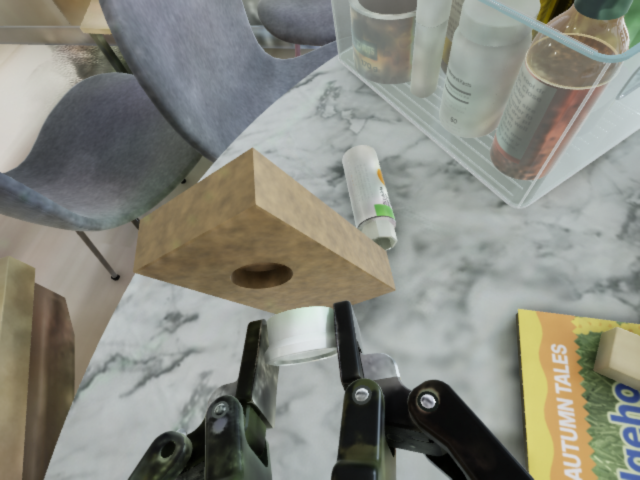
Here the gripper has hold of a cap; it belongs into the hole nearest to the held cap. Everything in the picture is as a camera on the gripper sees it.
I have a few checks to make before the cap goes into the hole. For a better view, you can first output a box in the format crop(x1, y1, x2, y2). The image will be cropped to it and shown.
crop(190, 220, 440, 470)
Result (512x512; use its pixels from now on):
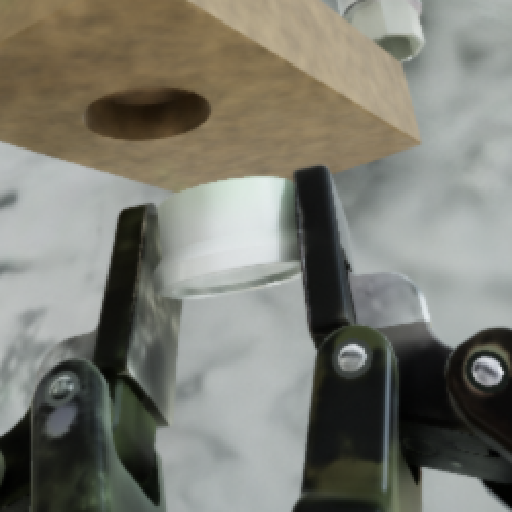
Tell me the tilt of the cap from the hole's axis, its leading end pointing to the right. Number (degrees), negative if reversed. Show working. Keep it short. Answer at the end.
Leading end at (226, 197)
10 mm back along its center line: (234, 246)
If it were straight, that would be at (231, 246)
The difference has a component of 2.4 px to the right
At about 4.97 px/mm, that's 2.4 / 4.97 = 0.5 mm
Its rear end leans asin(0.5 / 10) = 3° that way, so its leading end points to the left
Answer: -3
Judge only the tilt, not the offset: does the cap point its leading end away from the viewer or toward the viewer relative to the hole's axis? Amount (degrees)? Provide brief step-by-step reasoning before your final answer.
If it were straight, the cap would be seen about 72° from end-on
It's seen about 76° from end-on
Its rear end leans 76 - 72 = 4° away from the viewer, so its leading end points toward the viewer
Answer: 4° toward
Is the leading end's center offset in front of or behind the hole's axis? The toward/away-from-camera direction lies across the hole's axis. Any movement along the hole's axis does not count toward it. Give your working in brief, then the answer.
Leading end at (226, 197), hole at (147, 115)
Gap along the axis ≈ 27.7 mm
Pushed straight in, it lands at (213, 79)
Its miss has a component of 30.2 px toward the viewer
Scale that way ≈ 1.84 px/mm
Offset = 30.2 / 1.84 = 16.4 mm
Answer: In front
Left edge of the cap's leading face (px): (156, 208)
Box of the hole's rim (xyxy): [82, 87, 211, 140]
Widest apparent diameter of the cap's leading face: 140 px
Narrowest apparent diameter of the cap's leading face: 33 px
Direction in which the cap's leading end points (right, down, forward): [-0.17, -0.89, 0.42]
